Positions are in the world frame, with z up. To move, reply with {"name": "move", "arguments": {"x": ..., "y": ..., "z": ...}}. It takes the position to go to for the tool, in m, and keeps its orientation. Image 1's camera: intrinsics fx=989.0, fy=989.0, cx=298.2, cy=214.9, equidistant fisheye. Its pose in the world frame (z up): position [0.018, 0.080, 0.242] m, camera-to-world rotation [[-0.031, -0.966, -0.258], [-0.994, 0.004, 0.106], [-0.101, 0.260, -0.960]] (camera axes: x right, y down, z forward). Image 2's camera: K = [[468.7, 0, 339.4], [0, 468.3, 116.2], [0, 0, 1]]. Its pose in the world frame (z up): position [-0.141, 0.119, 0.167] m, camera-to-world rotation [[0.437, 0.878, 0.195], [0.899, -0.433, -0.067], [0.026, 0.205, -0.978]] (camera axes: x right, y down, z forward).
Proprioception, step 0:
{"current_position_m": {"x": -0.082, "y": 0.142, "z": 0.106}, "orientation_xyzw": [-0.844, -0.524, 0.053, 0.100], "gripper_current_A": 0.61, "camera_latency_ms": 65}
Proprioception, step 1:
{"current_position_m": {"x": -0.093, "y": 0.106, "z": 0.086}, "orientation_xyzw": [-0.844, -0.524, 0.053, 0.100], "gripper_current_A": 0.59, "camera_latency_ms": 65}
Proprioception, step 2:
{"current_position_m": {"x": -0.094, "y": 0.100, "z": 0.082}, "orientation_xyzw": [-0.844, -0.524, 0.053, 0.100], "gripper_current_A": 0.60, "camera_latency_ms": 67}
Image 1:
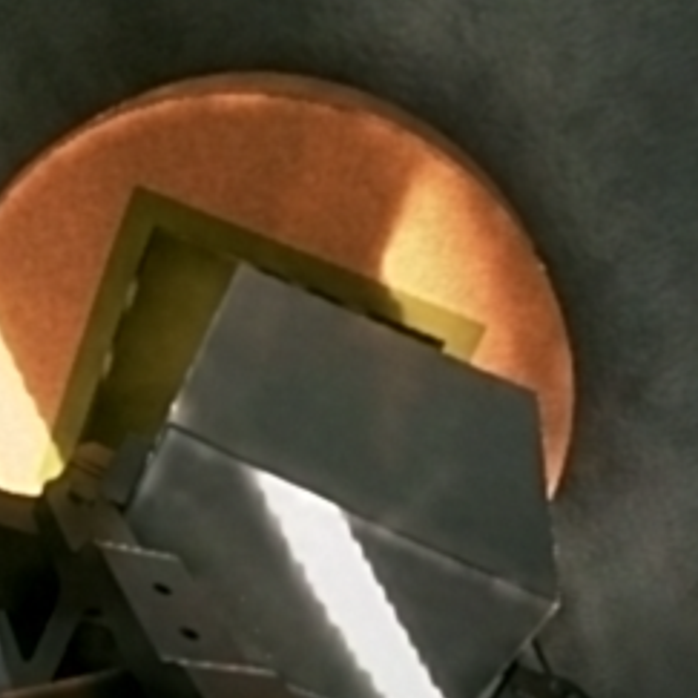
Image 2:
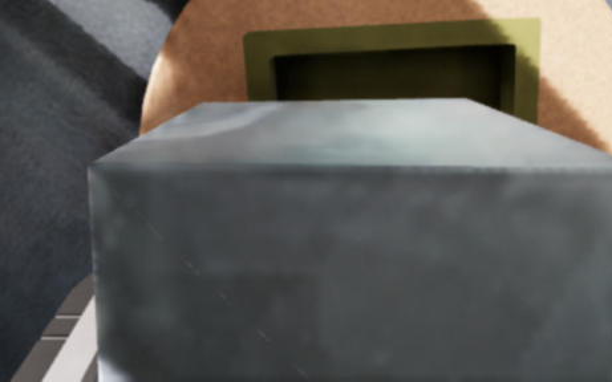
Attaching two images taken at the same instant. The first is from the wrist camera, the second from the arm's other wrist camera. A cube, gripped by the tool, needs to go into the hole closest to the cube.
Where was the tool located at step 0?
{"x": -0.082, "y": 0.142, "z": 0.106}

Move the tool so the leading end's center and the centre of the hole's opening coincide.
{"name": "move", "arguments": {"x": -0.094, "y": 0.121, "z": 0.061}}
